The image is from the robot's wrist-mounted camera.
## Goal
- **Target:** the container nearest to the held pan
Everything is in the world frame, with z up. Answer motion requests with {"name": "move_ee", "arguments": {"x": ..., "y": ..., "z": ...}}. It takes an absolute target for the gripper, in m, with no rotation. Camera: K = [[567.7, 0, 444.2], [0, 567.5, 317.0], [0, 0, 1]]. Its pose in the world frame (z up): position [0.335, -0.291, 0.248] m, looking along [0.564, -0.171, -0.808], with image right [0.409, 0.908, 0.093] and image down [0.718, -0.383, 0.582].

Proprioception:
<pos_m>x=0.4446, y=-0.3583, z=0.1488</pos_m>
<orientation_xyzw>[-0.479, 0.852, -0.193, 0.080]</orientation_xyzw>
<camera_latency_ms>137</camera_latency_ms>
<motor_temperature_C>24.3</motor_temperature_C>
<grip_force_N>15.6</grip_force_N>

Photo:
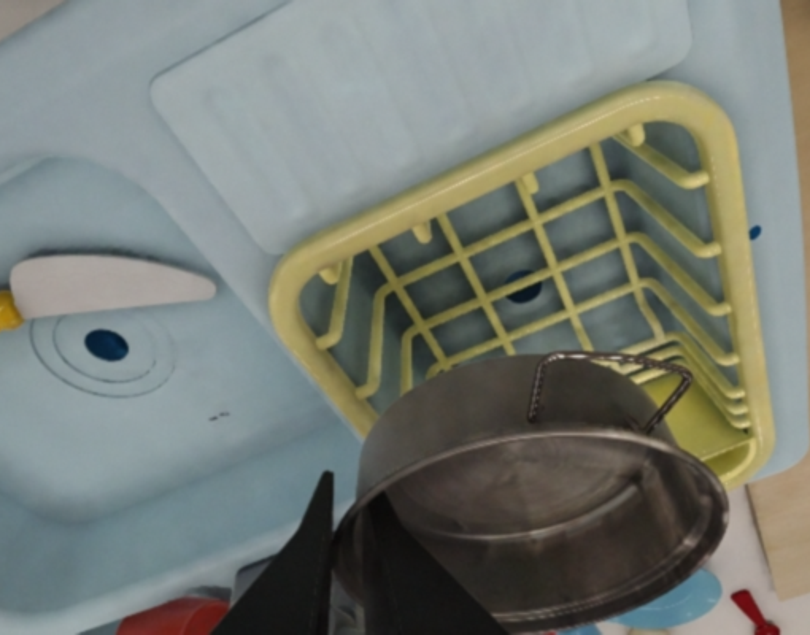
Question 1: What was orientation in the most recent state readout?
[-0.479, 0.852, -0.193, 0.080]
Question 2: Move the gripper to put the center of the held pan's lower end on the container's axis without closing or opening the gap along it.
{"name": "move_ee", "arguments": {"x": 0.4633, "y": -0.3392, "z": 0.1488}}
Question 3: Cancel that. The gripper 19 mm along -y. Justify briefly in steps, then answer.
Now at x=0.4446, y=-0.3583, z=0.1488
Move by x=0.0000, y=-0.0190, z=0.0000
x: 0.4446 + 0.0000 = 0.4446
y: -0.3583 - 0.0190 = -0.3773
z: 0.1488 + 0.0000 = 0.1488
Answer: {"name": "move_ee", "arguments": {"x": 0.4446, "y": -0.3773, "z": 0.1488}}
